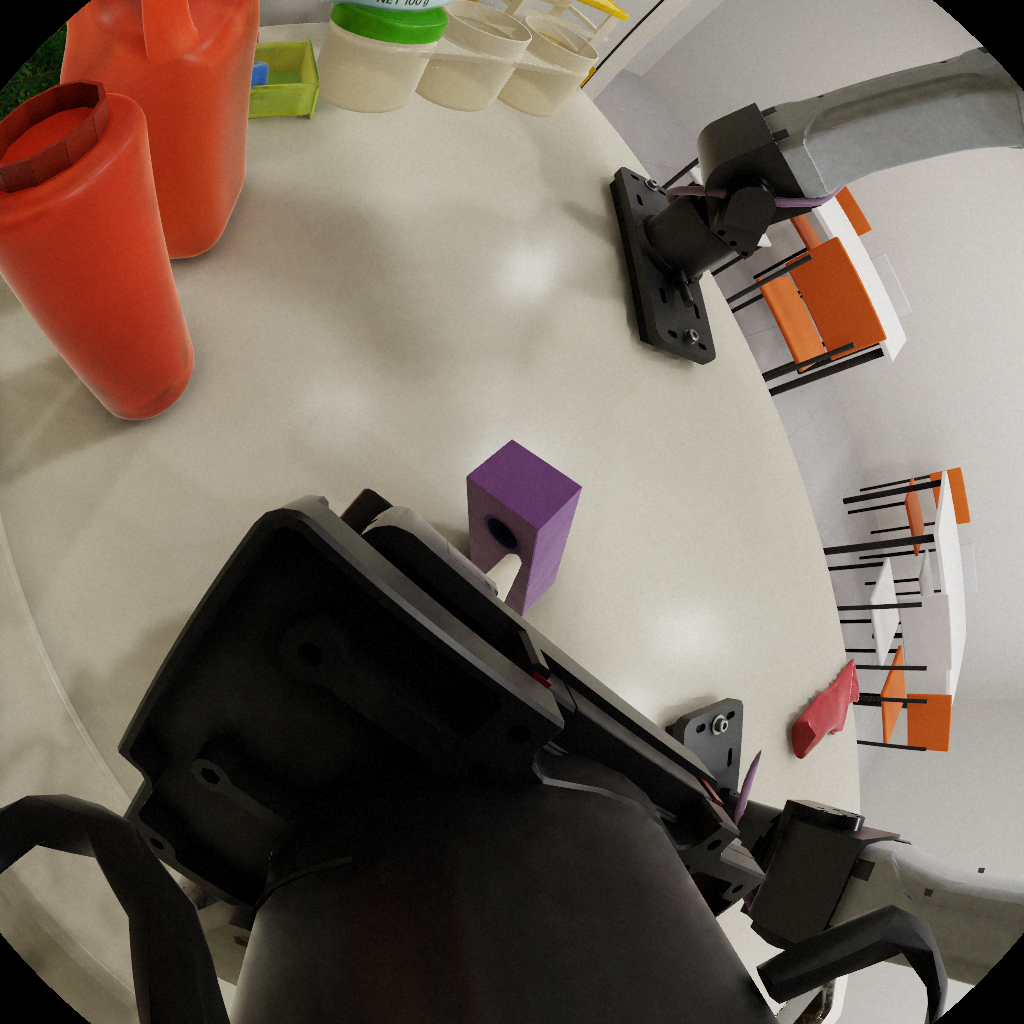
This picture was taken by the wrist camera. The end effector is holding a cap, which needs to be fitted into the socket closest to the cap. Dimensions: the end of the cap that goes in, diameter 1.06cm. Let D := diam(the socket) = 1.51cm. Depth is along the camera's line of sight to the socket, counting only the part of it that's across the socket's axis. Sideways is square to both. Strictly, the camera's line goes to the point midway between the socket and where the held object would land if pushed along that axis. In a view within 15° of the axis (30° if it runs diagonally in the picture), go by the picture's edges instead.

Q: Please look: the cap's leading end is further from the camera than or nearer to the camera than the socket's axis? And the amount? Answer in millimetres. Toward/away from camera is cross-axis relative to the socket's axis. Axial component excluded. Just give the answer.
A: 4 mm nearer
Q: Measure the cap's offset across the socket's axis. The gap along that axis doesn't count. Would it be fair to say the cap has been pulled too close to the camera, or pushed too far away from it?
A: pulled
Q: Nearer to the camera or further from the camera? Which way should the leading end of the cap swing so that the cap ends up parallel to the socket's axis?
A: Nearer
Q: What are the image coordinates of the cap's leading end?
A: [515, 557]
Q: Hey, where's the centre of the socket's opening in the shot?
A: [502, 533]
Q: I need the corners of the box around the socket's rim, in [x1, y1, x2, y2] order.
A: [487, 518, 517, 549]
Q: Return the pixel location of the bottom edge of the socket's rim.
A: [516, 548]
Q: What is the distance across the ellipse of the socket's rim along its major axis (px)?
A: 40
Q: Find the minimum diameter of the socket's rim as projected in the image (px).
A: 16
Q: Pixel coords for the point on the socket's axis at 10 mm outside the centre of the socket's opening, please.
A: [484, 550]
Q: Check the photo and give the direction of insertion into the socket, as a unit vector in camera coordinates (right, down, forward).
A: [0.66, -0.61, 0.45]
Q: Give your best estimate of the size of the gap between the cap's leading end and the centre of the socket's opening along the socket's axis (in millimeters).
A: 4
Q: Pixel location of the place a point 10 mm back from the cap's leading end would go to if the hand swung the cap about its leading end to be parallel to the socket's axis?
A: [497, 575]
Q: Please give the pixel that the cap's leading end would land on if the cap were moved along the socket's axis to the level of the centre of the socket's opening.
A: [523, 549]
